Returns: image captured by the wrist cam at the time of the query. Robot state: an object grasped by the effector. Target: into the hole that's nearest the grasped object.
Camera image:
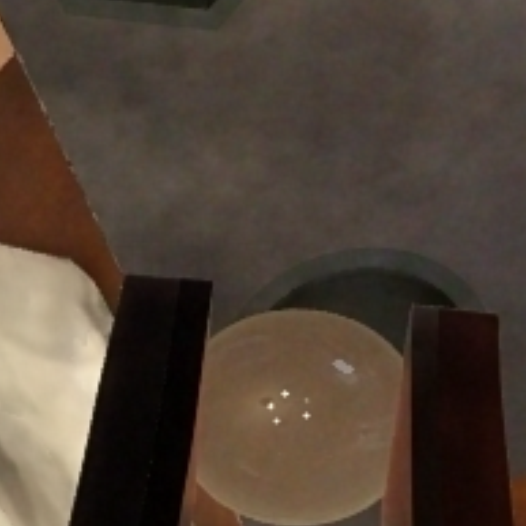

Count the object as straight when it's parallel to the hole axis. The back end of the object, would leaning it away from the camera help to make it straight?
No
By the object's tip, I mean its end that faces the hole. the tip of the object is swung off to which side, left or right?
right
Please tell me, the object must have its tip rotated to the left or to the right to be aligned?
To the left.
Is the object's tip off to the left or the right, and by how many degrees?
The right, 11.2°
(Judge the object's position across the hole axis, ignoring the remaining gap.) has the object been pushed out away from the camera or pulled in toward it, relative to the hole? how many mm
pulled in toward the camera, 12 mm
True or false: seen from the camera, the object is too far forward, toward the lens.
True
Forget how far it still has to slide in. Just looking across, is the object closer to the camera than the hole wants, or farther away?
closer
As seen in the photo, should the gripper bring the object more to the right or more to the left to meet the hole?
It should bring it more to the right.
